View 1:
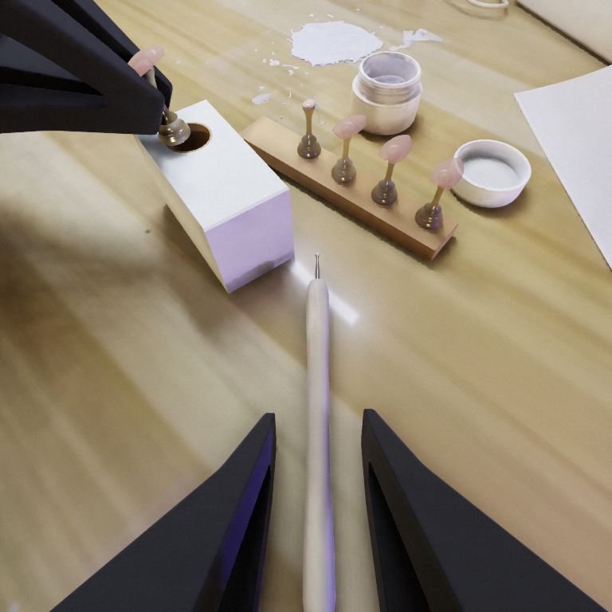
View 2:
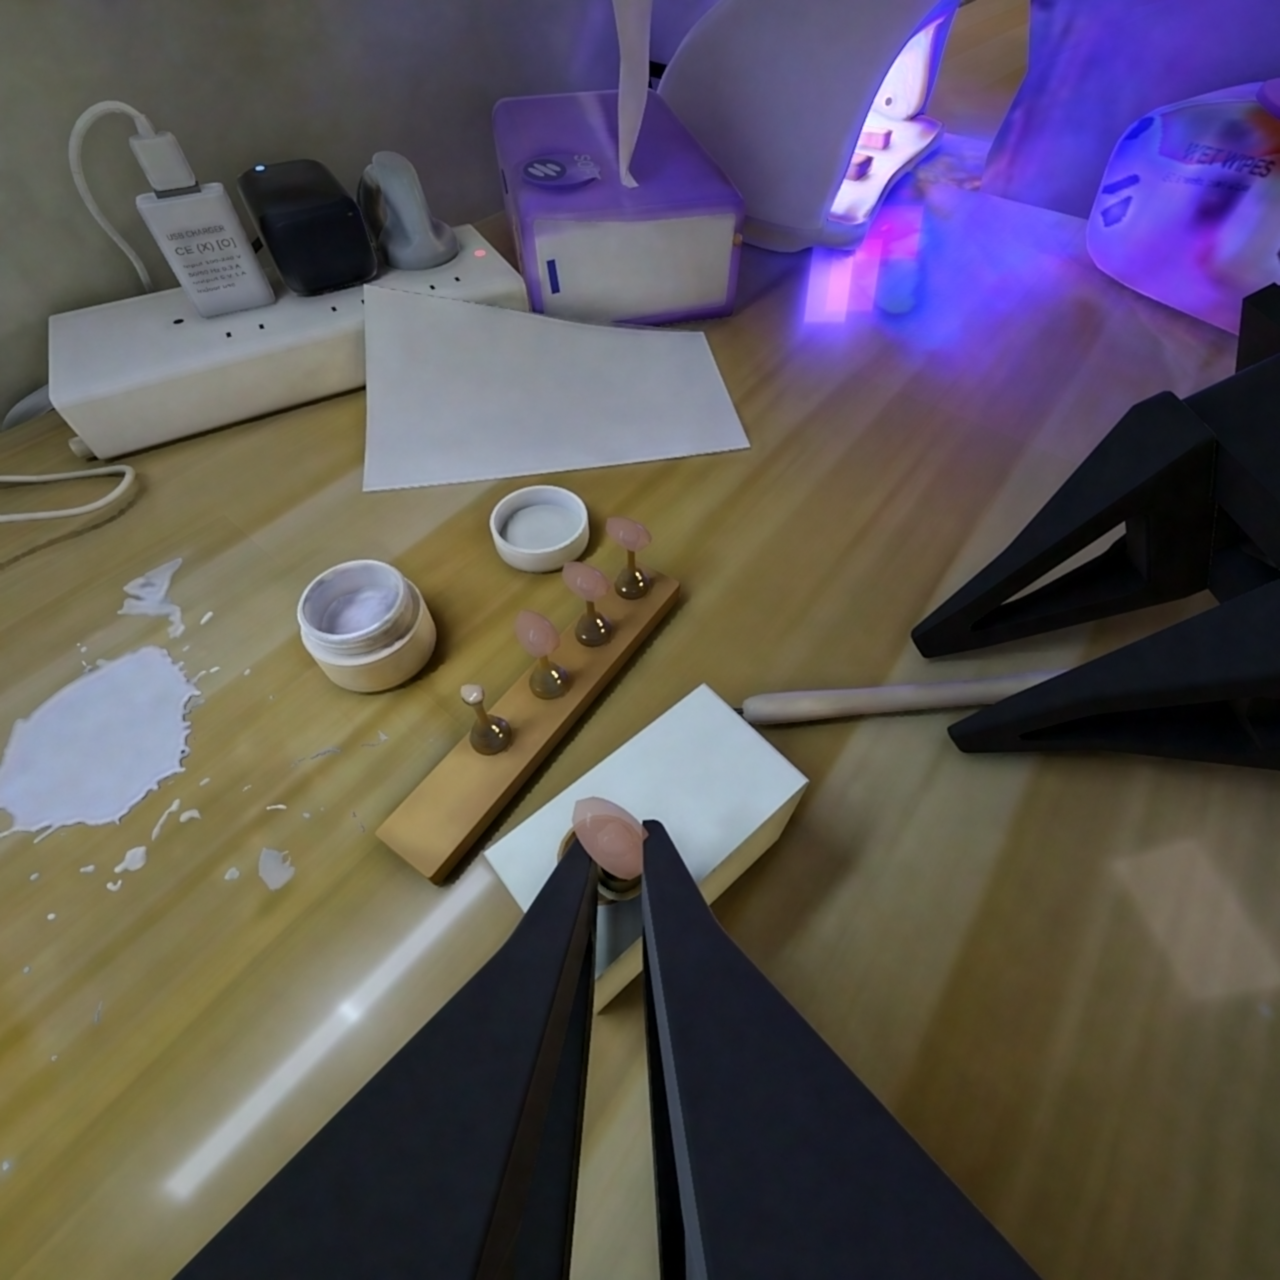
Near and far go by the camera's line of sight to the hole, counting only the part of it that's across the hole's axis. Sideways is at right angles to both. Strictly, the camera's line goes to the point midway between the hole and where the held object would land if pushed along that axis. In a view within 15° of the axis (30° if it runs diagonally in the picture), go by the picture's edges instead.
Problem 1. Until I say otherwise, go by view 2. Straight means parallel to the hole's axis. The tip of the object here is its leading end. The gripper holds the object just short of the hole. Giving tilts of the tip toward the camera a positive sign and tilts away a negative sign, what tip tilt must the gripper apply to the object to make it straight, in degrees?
+5.2°
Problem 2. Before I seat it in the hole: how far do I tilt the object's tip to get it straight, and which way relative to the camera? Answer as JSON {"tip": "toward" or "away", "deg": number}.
{"tip": "toward", "deg": 5.2}
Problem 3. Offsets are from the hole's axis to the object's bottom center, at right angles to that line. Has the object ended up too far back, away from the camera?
No
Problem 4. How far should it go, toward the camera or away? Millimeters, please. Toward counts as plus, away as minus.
-3.4 mm
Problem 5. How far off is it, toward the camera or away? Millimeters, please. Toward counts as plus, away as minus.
+3.4 mm
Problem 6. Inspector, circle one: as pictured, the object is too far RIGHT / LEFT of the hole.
Right
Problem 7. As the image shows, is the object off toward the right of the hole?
Yes
